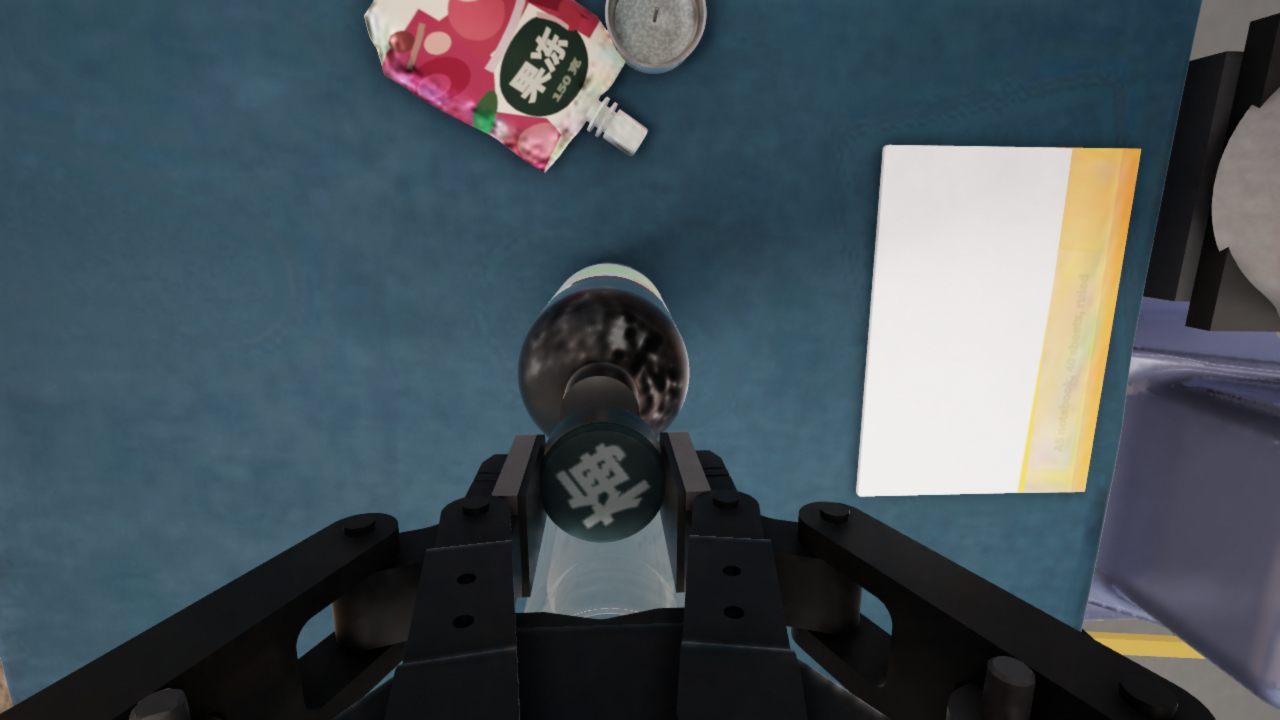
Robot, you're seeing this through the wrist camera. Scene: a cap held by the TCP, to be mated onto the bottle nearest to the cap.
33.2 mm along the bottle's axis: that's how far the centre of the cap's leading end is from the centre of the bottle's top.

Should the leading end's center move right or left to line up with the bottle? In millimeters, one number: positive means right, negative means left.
-2
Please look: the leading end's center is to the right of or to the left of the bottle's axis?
right
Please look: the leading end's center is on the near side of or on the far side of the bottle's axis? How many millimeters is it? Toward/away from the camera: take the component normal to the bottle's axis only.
1 mm to the far side
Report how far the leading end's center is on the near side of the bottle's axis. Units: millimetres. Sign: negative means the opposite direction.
-1
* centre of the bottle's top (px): (599, 414)
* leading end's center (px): (603, 461)
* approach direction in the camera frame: [-0.04, -0.23, 0.97]
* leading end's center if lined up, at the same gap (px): (596, 455)
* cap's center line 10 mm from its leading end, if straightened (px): (602, 477)
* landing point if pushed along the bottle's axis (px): (605, 419)
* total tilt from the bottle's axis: 1°
